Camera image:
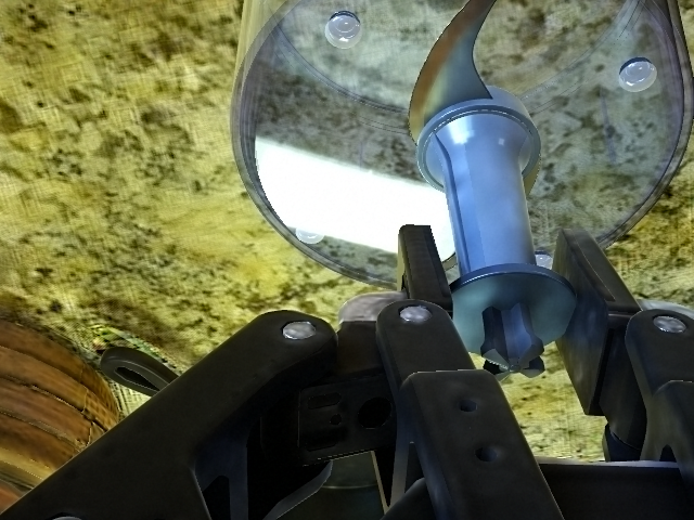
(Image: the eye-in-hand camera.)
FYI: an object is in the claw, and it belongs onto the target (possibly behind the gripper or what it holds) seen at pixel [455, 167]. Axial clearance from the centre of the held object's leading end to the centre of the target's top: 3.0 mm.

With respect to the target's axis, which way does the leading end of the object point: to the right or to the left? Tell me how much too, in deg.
2.8 degrees left

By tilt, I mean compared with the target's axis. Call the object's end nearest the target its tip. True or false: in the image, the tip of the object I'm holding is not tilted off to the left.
False

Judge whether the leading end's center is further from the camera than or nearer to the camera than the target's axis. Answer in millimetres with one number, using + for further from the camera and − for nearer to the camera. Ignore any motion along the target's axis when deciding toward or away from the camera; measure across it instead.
-14.8

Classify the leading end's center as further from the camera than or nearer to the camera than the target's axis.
Nearer

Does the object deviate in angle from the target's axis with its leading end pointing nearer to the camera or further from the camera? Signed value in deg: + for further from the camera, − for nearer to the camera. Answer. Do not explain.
+0.4
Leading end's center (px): (473, 128)
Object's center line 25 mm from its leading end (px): (485, 201)
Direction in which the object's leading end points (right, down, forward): [0.00, -0.75, 0.66]
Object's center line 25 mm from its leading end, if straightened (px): (480, 202)
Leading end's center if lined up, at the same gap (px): (455, 175)
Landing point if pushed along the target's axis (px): (473, 120)
